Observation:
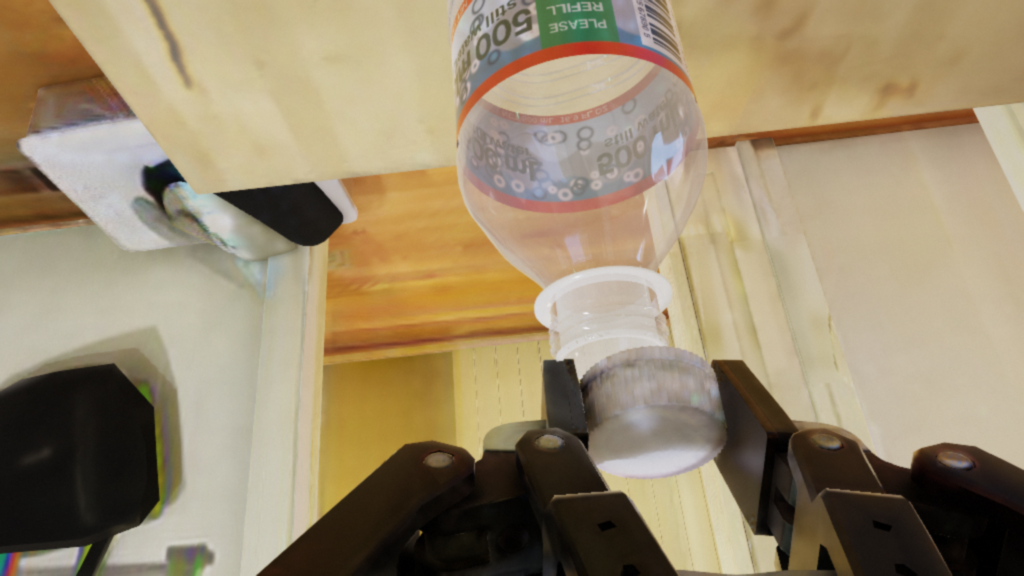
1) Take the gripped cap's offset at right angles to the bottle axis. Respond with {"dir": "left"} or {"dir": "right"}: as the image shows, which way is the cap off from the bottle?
{"dir": "right"}
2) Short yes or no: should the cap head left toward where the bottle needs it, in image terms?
Yes
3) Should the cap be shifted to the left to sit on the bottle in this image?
Yes
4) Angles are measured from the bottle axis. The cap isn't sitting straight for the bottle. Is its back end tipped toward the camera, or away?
Toward
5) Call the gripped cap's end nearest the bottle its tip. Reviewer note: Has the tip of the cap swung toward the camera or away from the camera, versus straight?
The tip has swung 15° away from the camera.
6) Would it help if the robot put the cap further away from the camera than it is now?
No
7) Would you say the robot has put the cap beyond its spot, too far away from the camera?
Yes
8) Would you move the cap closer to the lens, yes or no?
Yes
